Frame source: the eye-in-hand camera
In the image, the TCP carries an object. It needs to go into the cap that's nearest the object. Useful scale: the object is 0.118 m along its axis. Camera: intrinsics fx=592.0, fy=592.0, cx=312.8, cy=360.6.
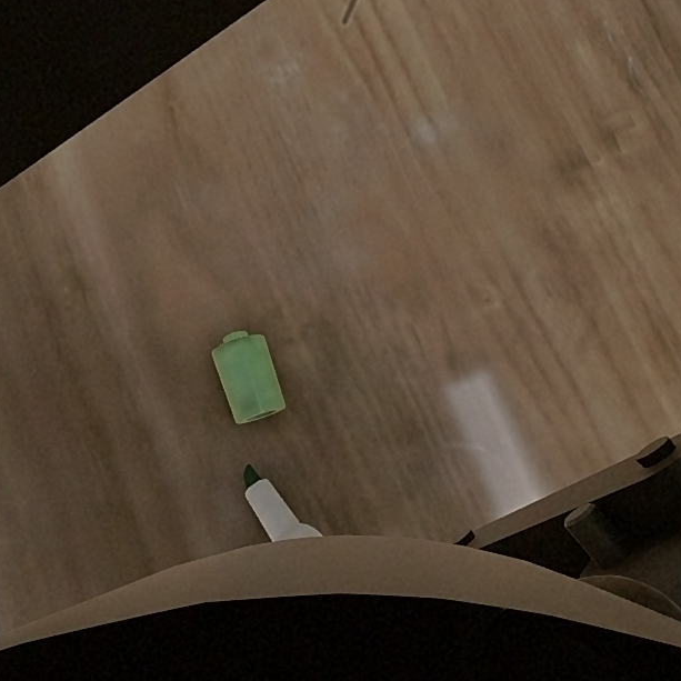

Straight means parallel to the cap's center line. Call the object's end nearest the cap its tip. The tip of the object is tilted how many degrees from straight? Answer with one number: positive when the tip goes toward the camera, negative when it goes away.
-16°
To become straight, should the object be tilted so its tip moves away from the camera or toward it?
It should be tilted so its tip moves toward the camera.
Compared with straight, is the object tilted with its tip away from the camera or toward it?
It's tilted with its tip away from the camera.
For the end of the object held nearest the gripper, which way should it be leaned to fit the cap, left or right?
left
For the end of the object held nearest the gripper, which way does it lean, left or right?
right
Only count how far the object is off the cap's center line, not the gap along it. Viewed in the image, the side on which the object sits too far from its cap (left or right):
Left
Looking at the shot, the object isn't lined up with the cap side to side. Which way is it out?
Left
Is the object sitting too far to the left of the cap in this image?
Yes
